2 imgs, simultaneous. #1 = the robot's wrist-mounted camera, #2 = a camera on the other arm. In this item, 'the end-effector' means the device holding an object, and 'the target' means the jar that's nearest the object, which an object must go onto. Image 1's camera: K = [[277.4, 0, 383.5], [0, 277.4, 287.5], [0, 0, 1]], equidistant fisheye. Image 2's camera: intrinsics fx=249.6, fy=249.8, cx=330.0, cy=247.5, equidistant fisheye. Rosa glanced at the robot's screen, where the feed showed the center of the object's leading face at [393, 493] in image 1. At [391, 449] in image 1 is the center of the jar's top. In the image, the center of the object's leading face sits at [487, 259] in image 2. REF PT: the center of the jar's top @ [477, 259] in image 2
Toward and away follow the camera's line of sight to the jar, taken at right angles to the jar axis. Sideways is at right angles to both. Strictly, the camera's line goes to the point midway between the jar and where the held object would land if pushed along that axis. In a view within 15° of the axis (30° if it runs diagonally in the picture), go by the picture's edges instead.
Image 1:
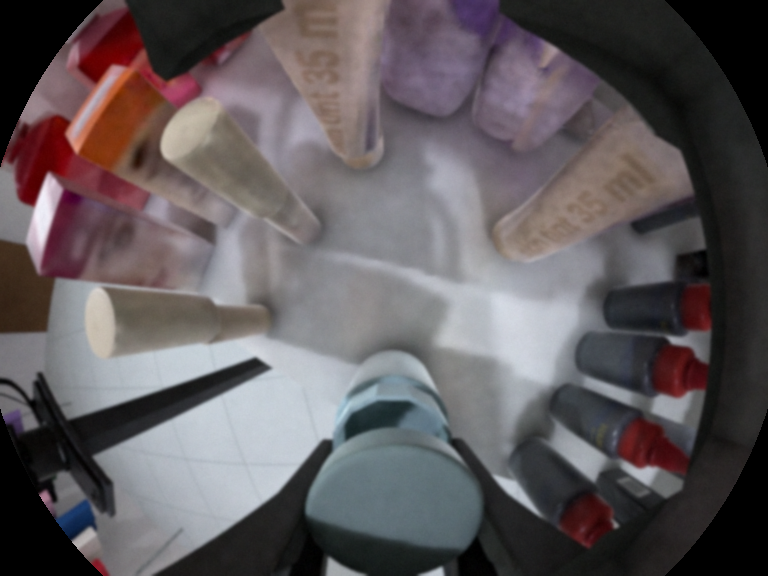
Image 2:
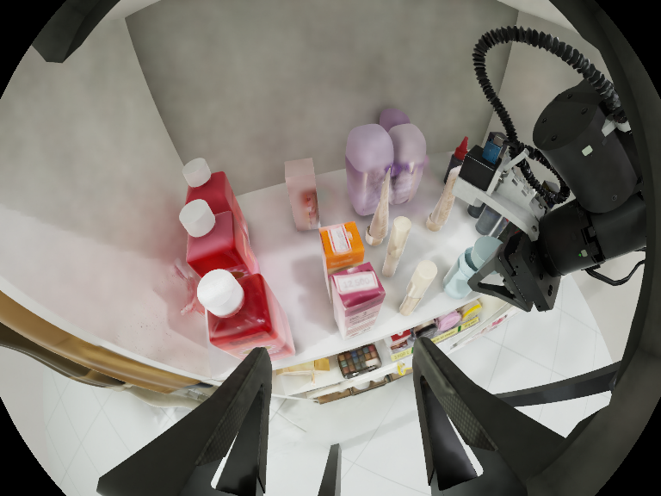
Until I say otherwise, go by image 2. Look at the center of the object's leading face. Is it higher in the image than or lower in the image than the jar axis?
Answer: lower
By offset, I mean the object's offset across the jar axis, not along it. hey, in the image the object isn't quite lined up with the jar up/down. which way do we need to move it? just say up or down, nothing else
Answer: up
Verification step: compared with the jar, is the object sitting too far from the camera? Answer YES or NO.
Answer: YES
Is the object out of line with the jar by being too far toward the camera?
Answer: No
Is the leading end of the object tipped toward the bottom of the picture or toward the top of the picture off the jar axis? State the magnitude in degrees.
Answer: down, 10°
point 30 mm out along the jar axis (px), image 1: [391, 516]
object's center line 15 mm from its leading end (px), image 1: [395, 522]
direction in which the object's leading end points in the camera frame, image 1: [0.00, 0.23, 0.97]
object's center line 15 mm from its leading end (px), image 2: [492, 250]
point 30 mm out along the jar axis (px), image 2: [488, 244]
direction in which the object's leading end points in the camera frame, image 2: [0.14, 0.67, 0.73]
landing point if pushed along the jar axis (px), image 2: [484, 264]
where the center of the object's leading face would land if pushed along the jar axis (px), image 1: [393, 475]
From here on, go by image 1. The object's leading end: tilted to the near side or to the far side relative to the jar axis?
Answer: far side
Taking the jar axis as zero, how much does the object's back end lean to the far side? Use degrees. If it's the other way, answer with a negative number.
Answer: -10
